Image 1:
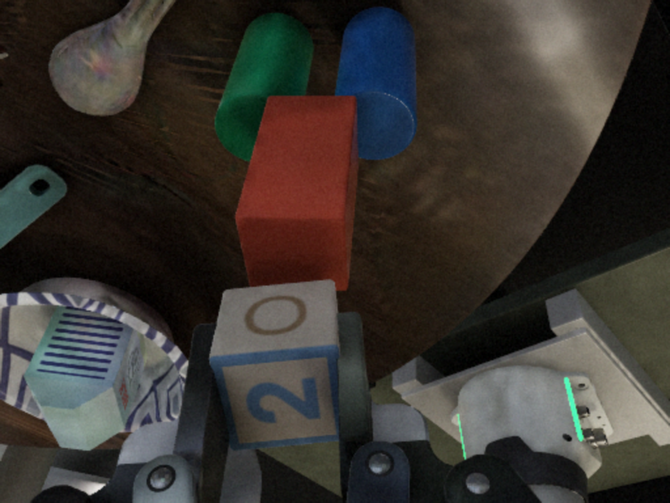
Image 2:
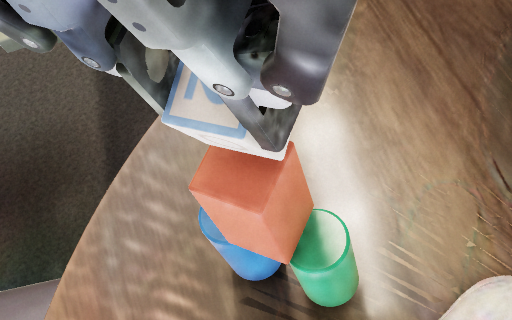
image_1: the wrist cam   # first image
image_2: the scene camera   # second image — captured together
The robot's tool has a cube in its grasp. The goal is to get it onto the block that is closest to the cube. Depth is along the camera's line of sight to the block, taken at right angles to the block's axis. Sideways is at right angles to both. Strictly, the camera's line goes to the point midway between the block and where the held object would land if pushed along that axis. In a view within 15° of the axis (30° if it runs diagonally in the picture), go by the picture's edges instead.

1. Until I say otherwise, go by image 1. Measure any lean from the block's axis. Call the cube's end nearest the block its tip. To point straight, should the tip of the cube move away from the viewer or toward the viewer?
toward

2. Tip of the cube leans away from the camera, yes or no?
Yes

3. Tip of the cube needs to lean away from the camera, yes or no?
No

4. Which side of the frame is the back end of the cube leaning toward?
Right

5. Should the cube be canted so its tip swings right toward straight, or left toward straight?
Right

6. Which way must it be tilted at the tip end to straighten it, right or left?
right

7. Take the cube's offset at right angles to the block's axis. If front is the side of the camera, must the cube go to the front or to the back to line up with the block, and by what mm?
To the front, 15.9 mm.

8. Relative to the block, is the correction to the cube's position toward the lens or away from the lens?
Toward the lens

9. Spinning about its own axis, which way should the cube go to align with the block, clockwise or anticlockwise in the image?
It should go clockwise.

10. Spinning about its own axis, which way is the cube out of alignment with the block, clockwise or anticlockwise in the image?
It's out anticlockwise.
